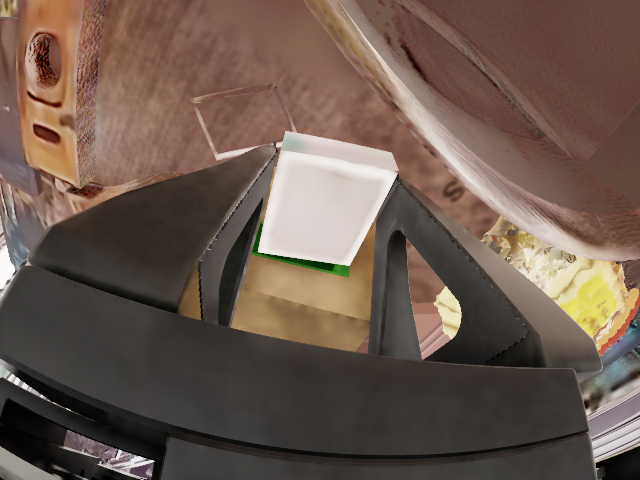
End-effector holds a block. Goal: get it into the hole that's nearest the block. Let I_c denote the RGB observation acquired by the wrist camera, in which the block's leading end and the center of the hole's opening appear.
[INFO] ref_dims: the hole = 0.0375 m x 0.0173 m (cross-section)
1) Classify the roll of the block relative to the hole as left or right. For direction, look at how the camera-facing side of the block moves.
right
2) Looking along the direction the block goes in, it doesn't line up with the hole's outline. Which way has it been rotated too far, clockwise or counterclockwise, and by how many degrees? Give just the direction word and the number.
counterclockwise 6
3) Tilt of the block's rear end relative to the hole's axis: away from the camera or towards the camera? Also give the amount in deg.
3° towards
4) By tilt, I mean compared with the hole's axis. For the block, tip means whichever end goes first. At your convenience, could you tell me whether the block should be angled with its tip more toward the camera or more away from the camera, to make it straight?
Toward
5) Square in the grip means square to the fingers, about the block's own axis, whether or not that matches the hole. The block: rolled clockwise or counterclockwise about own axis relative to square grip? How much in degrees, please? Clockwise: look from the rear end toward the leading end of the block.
1° counterclockwise
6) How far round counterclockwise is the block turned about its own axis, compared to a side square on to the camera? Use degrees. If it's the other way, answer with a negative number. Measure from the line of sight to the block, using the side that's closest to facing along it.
+12
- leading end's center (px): (305, 247)
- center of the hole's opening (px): (295, 248)
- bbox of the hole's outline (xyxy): [244, 222, 343, 271]
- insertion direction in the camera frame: [-0.28, 0.72, 0.64]
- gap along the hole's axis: 2.0 mm
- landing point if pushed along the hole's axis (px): (303, 251)
